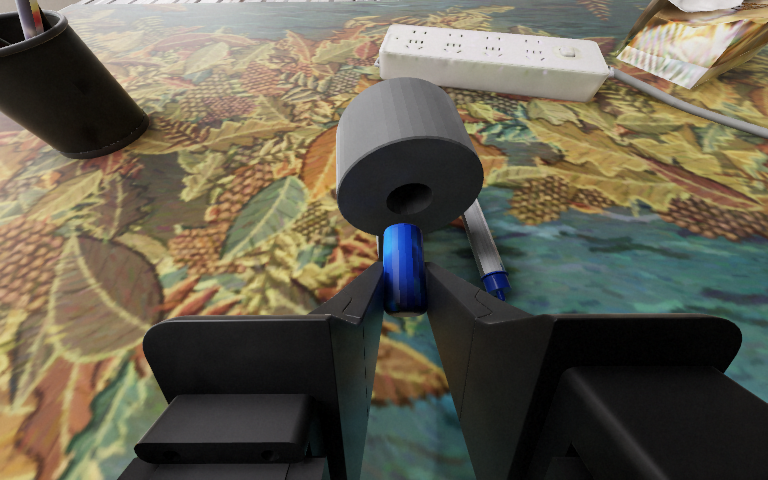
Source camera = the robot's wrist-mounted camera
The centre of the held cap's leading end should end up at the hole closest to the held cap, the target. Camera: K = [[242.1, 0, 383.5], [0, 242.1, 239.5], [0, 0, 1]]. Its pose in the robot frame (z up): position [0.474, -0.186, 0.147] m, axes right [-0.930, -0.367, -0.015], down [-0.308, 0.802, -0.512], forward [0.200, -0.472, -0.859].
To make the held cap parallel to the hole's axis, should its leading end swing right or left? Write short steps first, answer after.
Leading end at (402, 232)
30 mm back along its center line: (405, 298)
If it were straight, that would be at (414, 296)
The difference has a component of 9.2 px left
At about 2.53 px/mm, that's 9.2 / 2.53 = 3.6 mm
Its tail end leans asin(3.6 / 30) = 7° that way, so its leading end points right
=> Left

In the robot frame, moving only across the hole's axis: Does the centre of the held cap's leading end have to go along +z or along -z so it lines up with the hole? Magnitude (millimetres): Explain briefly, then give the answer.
Move right ≈ 5.8 mm, along [-0.87, -0.46, 0.17]
Move to the far side ≈ -5.5 mm, along [-0.15, -0.08, -0.98]
z: 5.8 × 0.17 + -5.5 × -0.98 = 6.4 mm
=> 6.4 mm +z

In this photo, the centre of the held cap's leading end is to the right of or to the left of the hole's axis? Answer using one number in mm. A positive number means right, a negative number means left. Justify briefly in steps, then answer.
Leading end at (402, 232), hole at (409, 200)
Gap along the axis ≈ 13.0 mm
Pushed straight in, it lands at (398, 209)
Its miss has a component of 12.5 px left
Scale that way ≈ 2.14 px/mm
Offset = 12.5 / 2.14 = 5.8 mm
=> -5.8

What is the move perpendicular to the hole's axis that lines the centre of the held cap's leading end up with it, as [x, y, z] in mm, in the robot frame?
[-4.3, -2.2, 6.4]

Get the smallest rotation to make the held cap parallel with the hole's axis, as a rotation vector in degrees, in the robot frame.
[4, 2, 6]

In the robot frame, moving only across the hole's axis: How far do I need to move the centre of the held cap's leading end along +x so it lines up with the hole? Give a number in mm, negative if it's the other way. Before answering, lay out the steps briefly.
Move right ≈ 5.8 mm, along [-0.87, -0.46, 0.17]
Move to the far side ≈ -5.5 mm, along [-0.15, -0.08, -0.98]
x: 5.8 × -0.87 + -5.5 × -0.15 = -4.2 mm
=> -4.2

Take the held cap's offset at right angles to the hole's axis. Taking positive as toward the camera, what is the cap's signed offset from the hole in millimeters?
-5.5 mm

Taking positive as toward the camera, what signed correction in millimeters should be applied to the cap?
+5.5 mm

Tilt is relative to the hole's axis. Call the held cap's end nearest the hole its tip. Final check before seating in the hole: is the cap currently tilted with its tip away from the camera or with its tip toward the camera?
It is tilted with its tip 3° toward the camera.
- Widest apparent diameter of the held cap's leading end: 39 px
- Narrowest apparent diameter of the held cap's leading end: 18 px
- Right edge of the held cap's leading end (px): (422, 230)
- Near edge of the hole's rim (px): (407, 183)
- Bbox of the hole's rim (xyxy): [386, 183, 433, 214]
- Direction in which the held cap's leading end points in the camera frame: [0.00, -0.90, 0.44]
